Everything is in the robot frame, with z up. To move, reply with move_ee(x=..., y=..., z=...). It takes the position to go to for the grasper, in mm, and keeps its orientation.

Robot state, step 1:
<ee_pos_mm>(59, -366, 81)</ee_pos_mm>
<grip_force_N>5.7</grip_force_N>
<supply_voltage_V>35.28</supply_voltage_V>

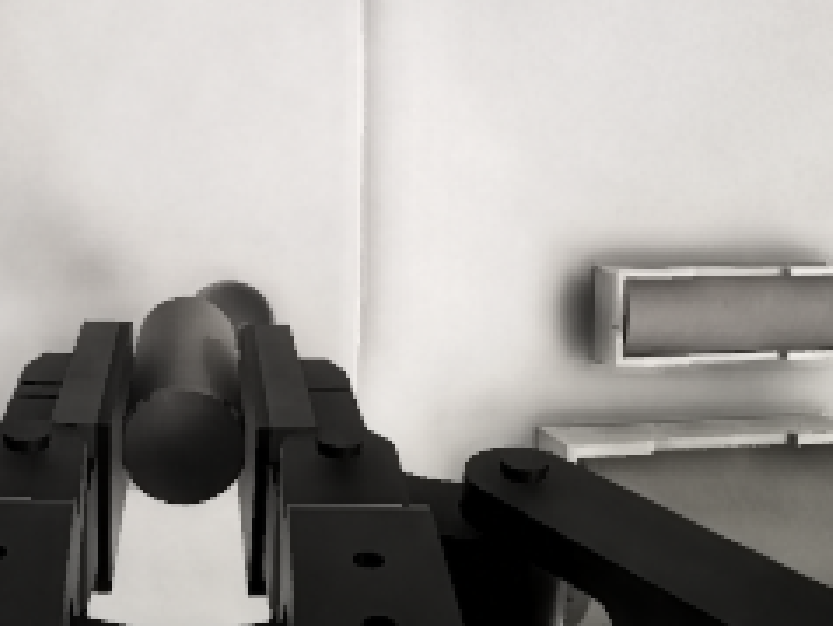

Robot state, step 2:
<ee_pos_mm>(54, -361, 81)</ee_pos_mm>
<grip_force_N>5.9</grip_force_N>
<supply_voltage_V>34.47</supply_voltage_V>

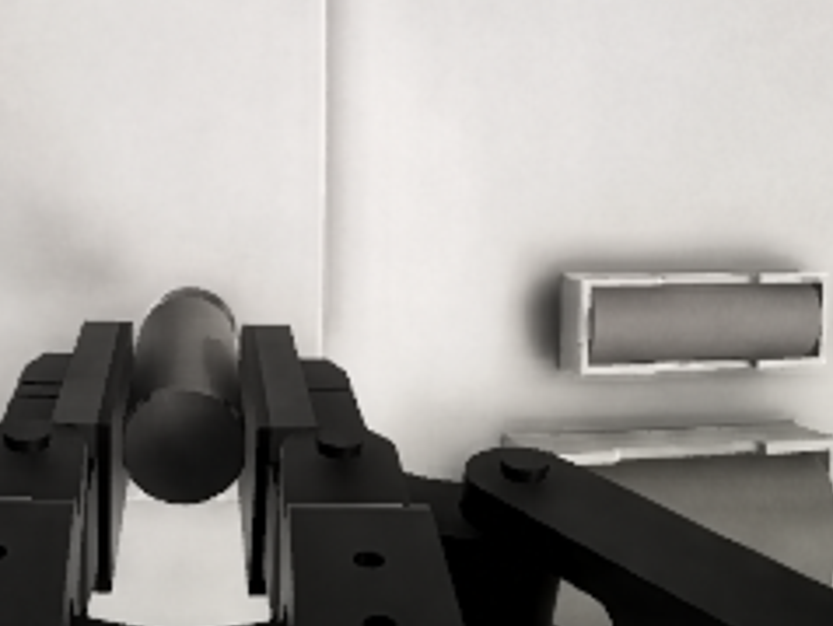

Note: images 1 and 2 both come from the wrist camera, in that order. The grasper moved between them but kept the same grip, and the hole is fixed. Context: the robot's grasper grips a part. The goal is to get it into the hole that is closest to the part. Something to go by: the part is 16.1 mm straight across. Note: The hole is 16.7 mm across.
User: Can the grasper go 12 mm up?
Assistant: move_ee(x=54, y=-361, z=93)

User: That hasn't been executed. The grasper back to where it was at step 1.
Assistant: move_ee(x=59, y=-366, z=81)

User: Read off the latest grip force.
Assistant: 5.9 N
